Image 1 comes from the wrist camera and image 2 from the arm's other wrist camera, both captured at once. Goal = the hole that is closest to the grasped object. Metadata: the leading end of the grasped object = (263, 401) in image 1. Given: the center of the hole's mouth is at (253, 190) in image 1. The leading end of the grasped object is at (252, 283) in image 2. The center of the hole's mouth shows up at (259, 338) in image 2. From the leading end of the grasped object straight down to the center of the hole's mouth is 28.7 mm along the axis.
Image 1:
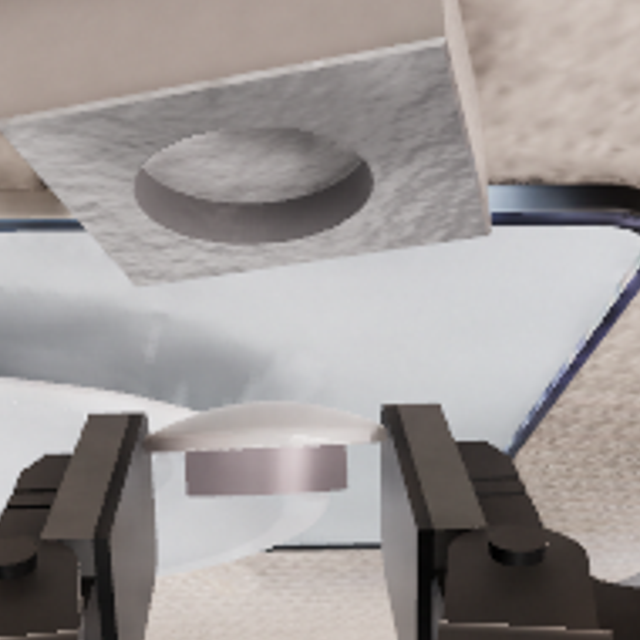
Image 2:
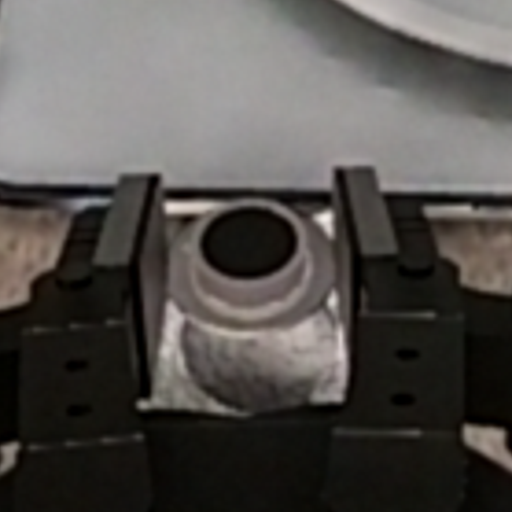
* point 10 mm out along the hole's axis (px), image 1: (255, 262)
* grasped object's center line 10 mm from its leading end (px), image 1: (266, 486)
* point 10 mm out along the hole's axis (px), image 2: (257, 320)
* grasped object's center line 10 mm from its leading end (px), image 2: (248, 244)
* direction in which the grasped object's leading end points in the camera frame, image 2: [0.02, 0.69, 0.72]
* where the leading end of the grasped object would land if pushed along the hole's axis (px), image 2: (257, 341)
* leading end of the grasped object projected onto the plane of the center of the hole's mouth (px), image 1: (256, 188)

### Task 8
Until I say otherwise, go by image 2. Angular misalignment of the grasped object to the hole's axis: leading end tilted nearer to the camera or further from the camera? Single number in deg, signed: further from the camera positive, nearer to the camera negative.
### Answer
-17

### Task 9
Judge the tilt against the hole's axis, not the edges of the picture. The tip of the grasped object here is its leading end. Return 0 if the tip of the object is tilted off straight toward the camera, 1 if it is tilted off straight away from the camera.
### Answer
0

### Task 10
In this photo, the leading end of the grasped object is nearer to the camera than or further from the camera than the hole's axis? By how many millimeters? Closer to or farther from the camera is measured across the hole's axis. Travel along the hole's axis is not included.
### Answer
0.6 mm nearer
